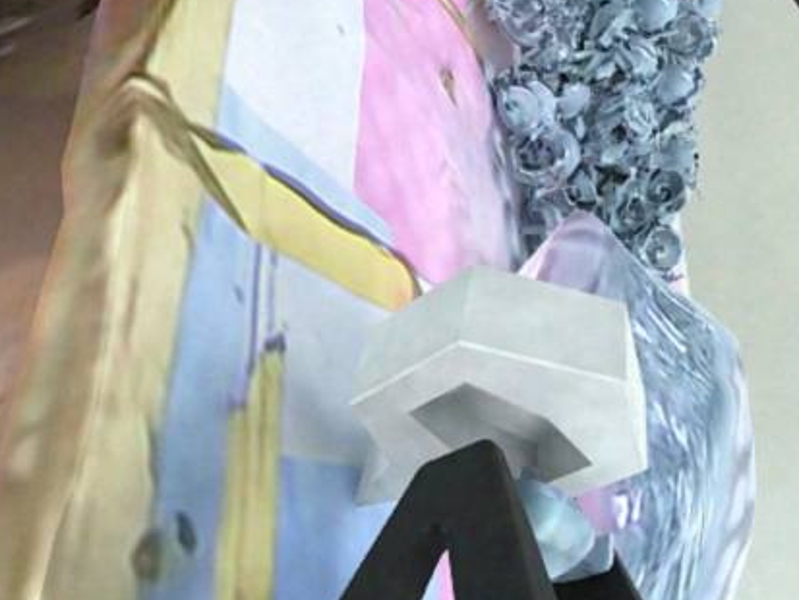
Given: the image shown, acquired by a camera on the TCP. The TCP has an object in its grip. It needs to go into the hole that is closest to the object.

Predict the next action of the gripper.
Swing the object's tail end 2 degrees right, pivoting on its leading end. Shift the object 5.2 mm left and 2.4 mm away from the camera. Then slide it straight in.
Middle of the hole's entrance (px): (503, 439)
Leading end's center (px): (528, 471)
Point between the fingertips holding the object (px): (521, 503)
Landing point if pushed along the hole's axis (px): (532, 435)
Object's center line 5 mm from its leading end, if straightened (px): (526, 497)
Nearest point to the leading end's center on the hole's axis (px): (499, 475)
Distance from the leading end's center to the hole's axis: 5.7 mm
